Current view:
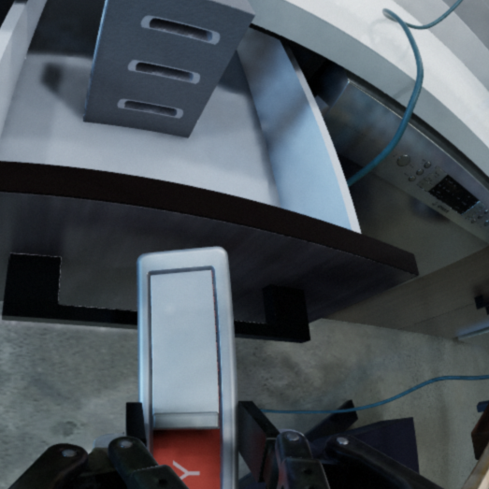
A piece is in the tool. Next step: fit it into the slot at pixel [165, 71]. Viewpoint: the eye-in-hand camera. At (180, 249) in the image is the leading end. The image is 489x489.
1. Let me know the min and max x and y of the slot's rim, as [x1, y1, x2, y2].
[135, 62, 193, 81]
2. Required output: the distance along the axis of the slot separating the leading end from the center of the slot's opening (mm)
187.3 mm
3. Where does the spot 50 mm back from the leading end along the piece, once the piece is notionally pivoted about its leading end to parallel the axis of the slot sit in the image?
(185, 345)
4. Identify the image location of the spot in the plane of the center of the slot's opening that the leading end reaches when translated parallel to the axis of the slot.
(162, 49)
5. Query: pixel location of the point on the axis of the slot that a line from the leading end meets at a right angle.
(181, 269)
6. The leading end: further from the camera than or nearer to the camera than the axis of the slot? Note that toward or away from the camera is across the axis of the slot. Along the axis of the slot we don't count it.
Nearer
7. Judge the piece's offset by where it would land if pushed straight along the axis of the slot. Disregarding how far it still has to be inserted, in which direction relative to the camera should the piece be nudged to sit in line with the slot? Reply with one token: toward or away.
away
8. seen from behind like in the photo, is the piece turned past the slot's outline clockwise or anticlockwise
anticlockwise
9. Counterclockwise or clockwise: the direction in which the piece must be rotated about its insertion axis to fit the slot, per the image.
clockwise
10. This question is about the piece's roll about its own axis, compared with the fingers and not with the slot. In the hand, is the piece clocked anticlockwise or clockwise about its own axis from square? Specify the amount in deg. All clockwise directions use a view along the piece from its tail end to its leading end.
Anticlockwise, 17°
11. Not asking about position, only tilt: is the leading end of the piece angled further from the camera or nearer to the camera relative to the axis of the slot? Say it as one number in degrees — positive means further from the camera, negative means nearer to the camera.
-2
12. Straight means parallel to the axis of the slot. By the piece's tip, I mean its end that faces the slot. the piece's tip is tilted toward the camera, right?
yes
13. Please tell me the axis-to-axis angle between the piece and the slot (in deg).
2°
